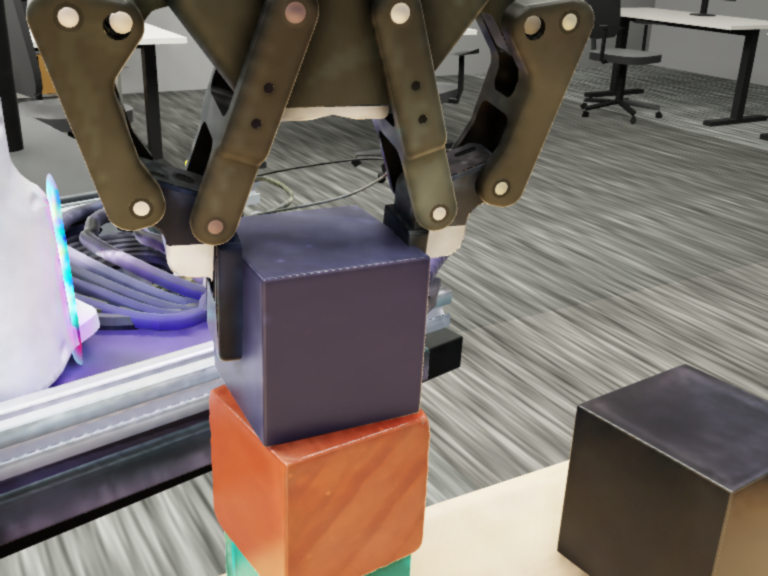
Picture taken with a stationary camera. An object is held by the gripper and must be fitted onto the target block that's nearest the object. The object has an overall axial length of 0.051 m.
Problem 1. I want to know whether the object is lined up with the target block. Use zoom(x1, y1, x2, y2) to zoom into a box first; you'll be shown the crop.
zoom(40, 160, 440, 560)
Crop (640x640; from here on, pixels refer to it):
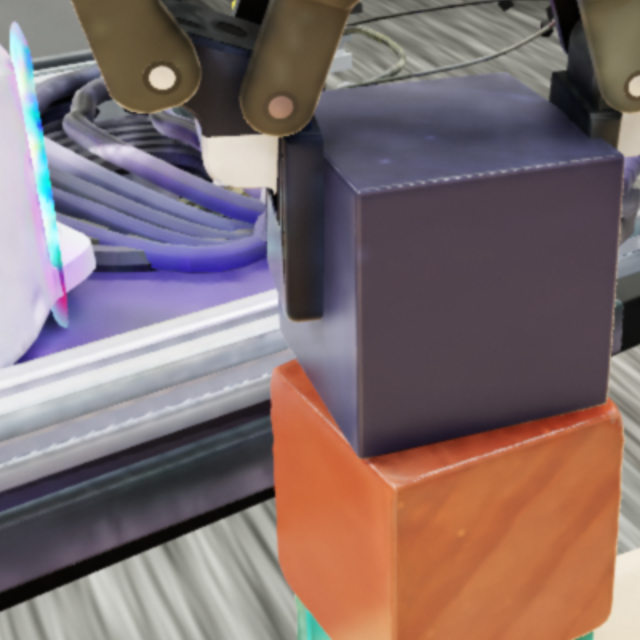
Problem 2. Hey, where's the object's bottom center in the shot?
[437, 368]
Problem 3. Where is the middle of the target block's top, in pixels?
[443, 385]
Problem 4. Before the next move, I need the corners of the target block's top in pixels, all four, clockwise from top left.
[268, 363], [479, 304], [626, 408], [397, 488]
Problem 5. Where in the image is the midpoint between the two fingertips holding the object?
[434, 287]
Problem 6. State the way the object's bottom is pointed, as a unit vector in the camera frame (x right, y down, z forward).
[-0.05, 0.92, 0.39]
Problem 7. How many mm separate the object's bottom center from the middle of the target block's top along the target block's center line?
1 mm
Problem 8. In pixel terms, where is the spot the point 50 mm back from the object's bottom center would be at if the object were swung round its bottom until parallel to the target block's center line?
[438, 124]
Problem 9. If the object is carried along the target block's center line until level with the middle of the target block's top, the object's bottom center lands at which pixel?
[437, 372]
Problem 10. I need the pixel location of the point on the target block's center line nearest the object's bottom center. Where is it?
[443, 381]
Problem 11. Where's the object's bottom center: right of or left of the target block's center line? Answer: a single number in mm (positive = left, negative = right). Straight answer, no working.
+1
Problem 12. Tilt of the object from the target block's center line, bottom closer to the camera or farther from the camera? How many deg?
Farther, 1.2°
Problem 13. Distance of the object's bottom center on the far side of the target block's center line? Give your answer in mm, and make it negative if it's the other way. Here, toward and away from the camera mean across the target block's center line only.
+5
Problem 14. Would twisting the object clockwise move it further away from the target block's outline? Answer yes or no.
Yes
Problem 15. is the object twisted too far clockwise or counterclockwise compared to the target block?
clockwise
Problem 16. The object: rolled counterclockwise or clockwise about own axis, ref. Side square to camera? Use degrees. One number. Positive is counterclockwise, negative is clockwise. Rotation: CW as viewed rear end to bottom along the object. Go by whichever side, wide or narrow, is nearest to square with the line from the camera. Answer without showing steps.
+22.5
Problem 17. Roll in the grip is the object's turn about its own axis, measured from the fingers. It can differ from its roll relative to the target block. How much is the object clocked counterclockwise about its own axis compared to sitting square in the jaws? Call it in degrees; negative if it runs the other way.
+7.4
